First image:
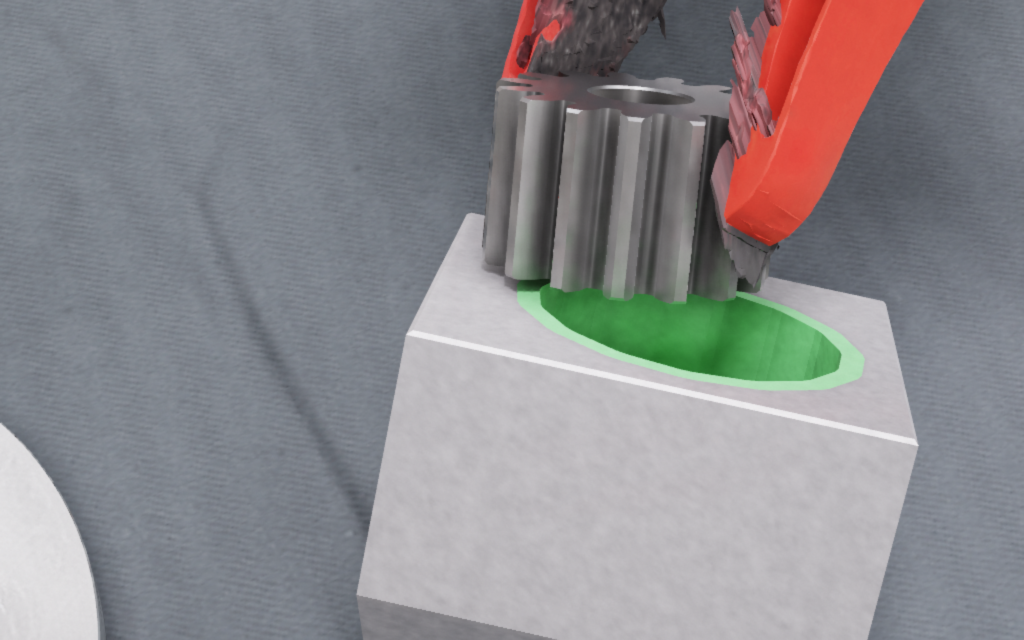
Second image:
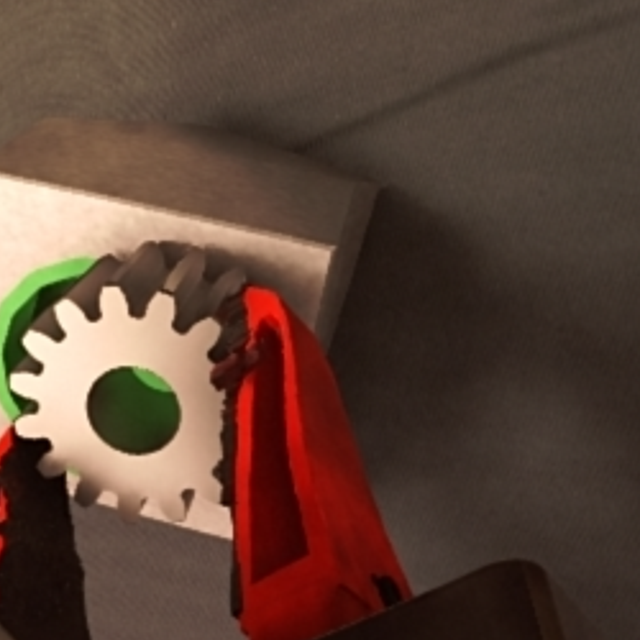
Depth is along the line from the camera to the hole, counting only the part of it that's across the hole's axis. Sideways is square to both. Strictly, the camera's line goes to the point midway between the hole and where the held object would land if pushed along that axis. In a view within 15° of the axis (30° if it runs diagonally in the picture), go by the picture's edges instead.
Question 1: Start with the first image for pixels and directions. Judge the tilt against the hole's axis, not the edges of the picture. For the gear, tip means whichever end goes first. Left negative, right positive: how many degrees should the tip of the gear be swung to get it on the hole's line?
-6°
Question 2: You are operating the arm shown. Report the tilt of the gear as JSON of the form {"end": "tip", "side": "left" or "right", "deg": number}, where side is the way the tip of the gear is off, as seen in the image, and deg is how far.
{"end": "tip", "side": "right", "deg": 6}
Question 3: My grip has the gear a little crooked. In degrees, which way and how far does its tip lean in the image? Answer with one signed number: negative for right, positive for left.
-6°
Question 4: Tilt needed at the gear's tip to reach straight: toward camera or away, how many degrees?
Away, 2°
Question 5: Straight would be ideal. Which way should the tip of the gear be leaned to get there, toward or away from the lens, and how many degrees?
Away from the lens, 2°
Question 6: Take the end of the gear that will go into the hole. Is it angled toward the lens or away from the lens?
Toward the lens
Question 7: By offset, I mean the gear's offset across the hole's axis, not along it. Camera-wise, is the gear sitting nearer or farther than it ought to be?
farther
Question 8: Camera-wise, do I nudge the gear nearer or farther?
nearer
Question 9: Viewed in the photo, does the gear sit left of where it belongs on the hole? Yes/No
Yes
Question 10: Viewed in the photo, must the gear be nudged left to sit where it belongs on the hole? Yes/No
No
